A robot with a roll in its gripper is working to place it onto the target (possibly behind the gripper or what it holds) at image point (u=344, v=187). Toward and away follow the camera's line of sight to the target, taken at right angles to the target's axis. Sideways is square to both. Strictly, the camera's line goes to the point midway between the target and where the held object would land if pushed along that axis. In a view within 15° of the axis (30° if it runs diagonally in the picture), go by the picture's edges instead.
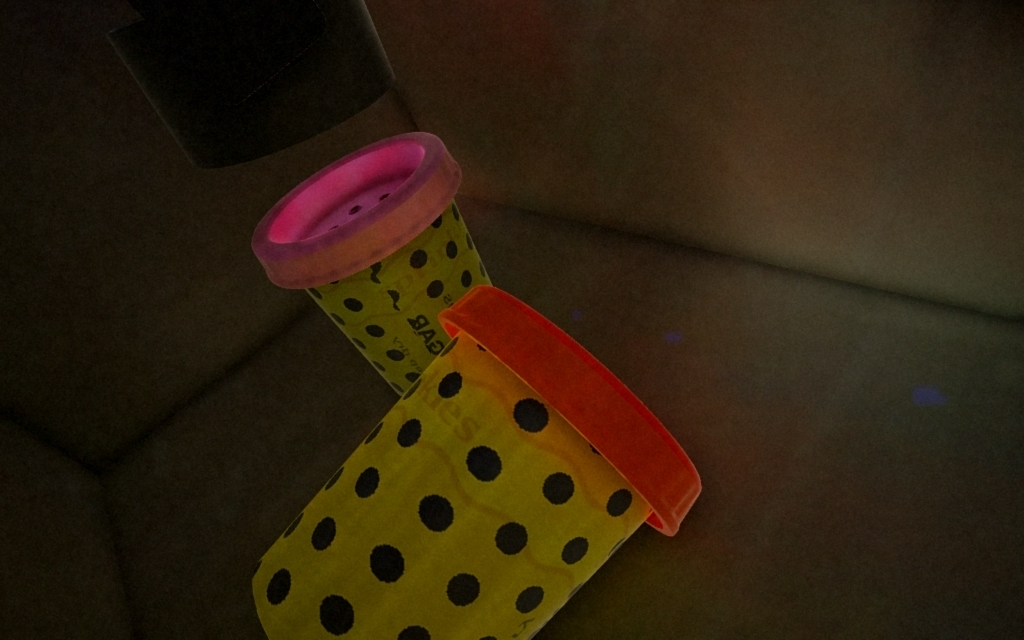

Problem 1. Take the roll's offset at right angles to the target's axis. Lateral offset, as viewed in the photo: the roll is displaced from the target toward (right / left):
Left
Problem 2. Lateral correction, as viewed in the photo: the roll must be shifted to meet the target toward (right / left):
Right
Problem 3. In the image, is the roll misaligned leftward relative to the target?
Yes
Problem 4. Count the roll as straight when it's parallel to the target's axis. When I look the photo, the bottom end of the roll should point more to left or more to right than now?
right
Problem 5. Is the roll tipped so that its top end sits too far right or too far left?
right
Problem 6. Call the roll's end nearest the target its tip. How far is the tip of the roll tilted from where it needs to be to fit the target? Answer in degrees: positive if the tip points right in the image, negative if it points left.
-5°
